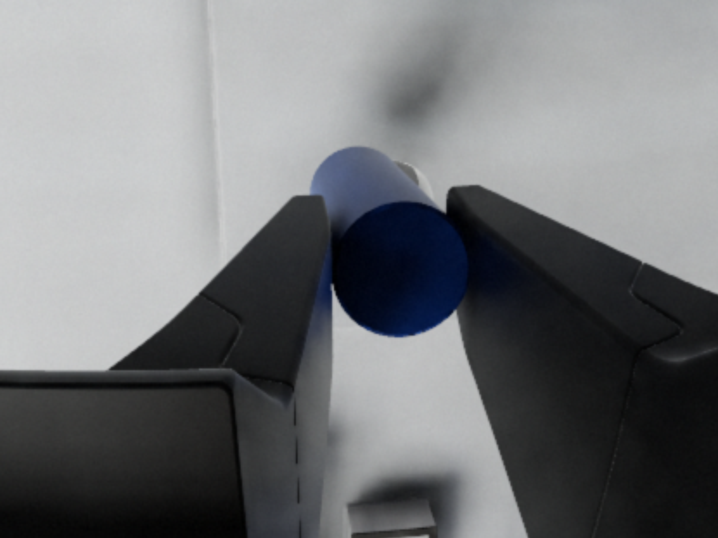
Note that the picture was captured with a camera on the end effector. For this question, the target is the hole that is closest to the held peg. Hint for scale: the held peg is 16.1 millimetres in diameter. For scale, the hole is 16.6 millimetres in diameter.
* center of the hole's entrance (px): (388, 205)
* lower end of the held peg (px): (357, 193)
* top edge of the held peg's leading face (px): (357, 145)
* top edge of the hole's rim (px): (389, 160)
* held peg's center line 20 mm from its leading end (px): (371, 217)
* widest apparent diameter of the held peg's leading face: 95 px
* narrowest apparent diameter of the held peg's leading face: 92 px
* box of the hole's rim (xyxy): [344, 160, 432, 248]
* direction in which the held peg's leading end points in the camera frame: [0.00, -0.08, 1.00]
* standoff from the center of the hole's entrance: 14 mm
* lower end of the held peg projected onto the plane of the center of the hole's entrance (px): (349, 177)
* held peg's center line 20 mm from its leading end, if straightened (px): (372, 221)
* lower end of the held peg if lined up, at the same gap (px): (399, 222)

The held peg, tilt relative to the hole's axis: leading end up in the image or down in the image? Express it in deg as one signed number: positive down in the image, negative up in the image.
2

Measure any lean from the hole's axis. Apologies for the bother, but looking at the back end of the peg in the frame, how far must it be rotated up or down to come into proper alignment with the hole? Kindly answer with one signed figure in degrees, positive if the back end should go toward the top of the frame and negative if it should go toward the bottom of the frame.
-2°

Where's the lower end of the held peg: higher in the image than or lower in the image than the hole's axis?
higher

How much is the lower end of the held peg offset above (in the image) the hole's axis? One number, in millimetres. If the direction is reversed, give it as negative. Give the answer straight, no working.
5
